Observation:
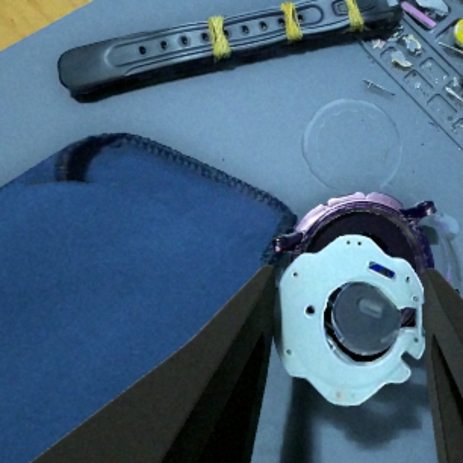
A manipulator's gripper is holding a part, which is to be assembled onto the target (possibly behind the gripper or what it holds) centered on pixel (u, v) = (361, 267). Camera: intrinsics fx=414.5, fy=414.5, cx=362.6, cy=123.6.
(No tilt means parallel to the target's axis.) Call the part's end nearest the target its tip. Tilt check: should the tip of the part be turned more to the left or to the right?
left

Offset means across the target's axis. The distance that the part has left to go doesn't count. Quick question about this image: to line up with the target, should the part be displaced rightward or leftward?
It should be displaced rightward.

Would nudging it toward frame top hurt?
No

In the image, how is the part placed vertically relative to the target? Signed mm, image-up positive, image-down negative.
-11.4 mm
